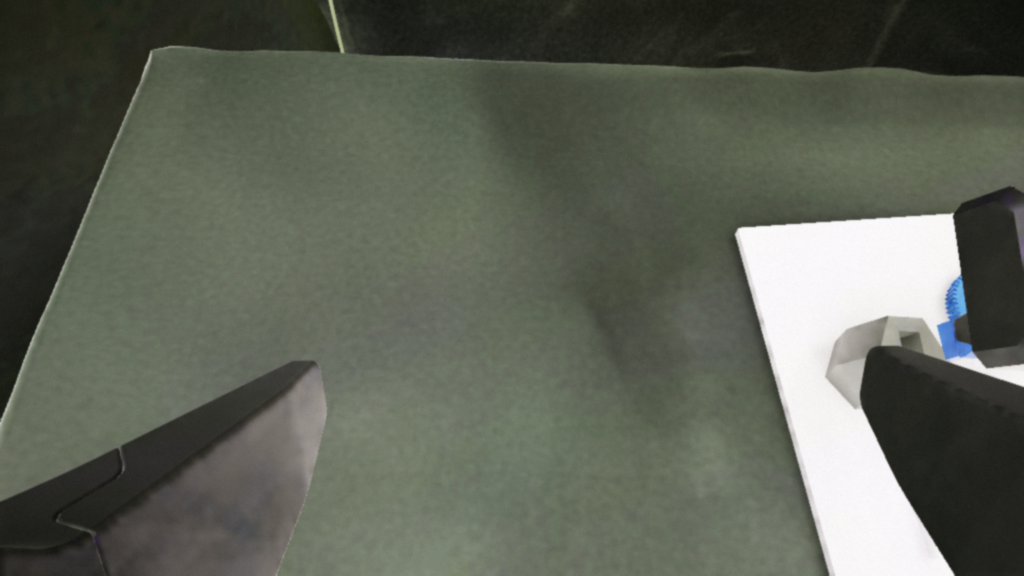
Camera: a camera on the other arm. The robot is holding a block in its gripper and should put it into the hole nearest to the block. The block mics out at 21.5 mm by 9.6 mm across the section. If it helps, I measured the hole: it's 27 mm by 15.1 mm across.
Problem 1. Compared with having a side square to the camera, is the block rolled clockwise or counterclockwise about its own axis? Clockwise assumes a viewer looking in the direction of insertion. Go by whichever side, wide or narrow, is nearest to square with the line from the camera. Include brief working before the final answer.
Across its leading end, its midline runs from (941, 325) to (950, 360)
Square to the camera, that would run from (937, 326) to (954, 360)
So it's rolled about 17° clockwise
Final answer: clockwise

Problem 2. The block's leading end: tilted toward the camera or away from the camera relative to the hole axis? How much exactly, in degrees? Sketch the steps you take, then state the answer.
Leading end at (945, 342)
10 mm back along its center line: (963, 337)
If it were straight, that would be at (963, 338)
The difference has a component of 0.3 px away from the camera
At about 1.38 px/mm, that's 0.3 / 1.38 = 0.2 mm
Its back end leans asin(0.2 / 10) = 1° that way, so its leading end points toward the camera
Final answer: toward, 1°

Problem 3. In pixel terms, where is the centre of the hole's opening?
(914, 355)

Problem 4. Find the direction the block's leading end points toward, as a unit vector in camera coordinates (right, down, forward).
[-0.33, 0.35, 0.87]

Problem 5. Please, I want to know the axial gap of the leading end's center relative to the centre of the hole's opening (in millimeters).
19.1 mm

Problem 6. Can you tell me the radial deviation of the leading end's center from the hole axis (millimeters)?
2.7 mm
